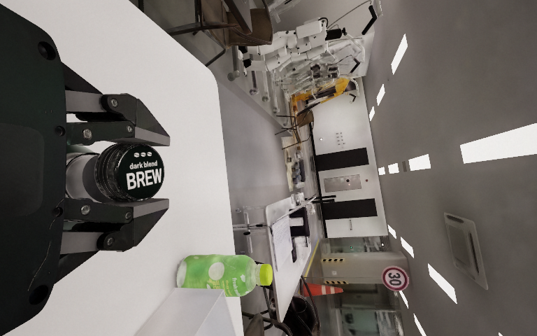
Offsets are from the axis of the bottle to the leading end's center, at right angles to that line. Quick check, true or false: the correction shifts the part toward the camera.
True
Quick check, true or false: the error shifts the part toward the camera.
False
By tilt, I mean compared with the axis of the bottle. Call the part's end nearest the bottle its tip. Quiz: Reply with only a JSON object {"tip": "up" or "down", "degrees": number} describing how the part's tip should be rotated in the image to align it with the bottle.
{"tip": "down", "degrees": 8}
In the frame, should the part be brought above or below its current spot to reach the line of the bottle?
Below
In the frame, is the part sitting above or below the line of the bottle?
Above
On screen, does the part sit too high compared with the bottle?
Yes
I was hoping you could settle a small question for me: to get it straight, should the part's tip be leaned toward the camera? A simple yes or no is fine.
Yes
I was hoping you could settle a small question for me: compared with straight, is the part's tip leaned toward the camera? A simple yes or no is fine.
No
